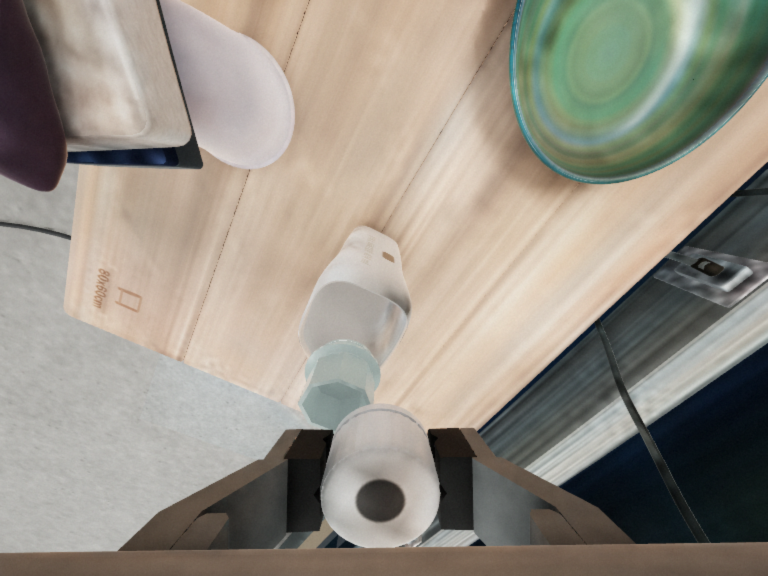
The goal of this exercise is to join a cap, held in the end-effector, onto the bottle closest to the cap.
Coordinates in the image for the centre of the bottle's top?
(335, 407)

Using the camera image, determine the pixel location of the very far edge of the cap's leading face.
(375, 488)

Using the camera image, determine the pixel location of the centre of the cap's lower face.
(380, 446)

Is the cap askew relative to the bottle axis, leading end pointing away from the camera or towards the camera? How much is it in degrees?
away, 14 degrees

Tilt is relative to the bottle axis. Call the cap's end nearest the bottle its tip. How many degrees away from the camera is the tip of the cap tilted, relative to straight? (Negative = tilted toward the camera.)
14°

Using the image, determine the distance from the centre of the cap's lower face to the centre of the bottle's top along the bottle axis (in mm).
9 mm

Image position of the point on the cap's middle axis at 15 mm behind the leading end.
(380, 491)

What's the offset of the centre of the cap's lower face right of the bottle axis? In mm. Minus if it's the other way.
17

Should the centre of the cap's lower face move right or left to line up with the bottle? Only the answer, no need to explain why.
left

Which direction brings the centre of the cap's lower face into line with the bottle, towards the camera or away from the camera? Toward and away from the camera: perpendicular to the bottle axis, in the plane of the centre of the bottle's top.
towards

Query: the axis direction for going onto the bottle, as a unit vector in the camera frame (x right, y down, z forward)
[0.00, -0.38, 0.93]

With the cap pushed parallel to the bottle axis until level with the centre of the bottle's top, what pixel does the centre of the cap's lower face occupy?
(380, 423)
